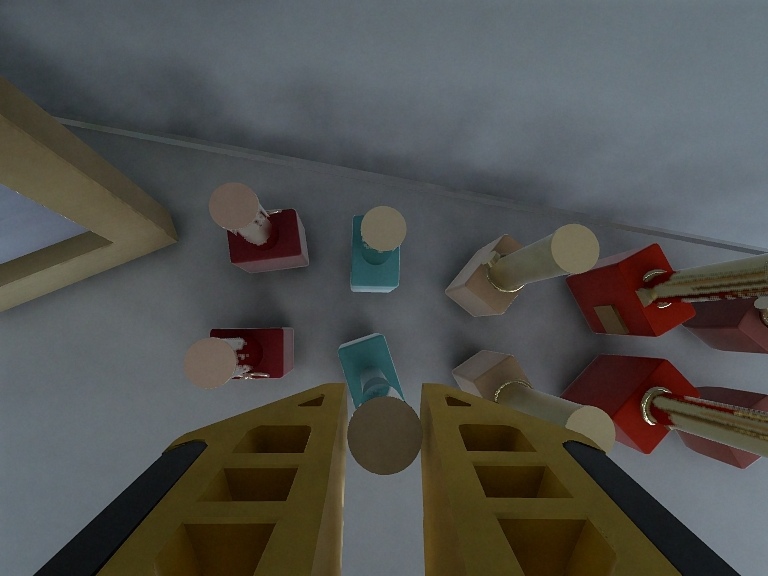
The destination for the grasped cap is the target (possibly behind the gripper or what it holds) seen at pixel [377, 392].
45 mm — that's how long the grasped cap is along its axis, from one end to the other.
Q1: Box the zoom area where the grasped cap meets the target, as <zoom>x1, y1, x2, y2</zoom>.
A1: <zoom>330, 340, 430, 440</zoom>
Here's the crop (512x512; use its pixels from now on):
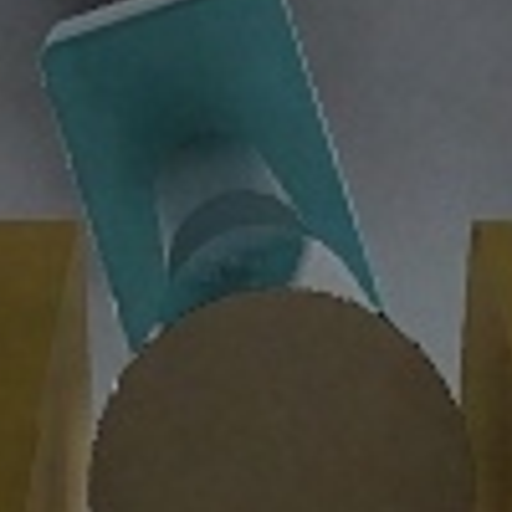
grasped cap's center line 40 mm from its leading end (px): (278, 462)
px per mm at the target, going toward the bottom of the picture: 16.5
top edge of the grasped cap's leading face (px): (263, 223)
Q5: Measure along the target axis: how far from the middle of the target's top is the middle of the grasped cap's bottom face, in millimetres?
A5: Hard to tell from nearly end-on: about 0 to 6 mm. A side view would settle it.
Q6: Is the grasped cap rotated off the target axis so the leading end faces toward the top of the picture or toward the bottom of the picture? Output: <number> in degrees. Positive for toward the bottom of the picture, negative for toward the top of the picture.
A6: 4
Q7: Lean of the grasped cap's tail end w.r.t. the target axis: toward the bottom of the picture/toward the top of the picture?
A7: up
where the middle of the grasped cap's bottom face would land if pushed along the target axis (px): (259, 320)
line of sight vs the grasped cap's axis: 7°
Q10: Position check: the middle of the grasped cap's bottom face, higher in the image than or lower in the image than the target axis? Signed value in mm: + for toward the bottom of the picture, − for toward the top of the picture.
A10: 3
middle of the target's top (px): (243, 266)
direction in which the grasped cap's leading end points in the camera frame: [-0.02, 0.16, 0.99]
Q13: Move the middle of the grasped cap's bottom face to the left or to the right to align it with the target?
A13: left
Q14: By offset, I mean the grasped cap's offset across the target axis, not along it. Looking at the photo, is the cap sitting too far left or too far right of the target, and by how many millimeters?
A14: Too far right, 1 mm
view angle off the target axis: 10°
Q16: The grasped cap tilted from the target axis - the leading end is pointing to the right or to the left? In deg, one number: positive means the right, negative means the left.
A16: 3
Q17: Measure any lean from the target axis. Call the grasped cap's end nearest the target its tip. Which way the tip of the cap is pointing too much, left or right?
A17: It points too much to the right.
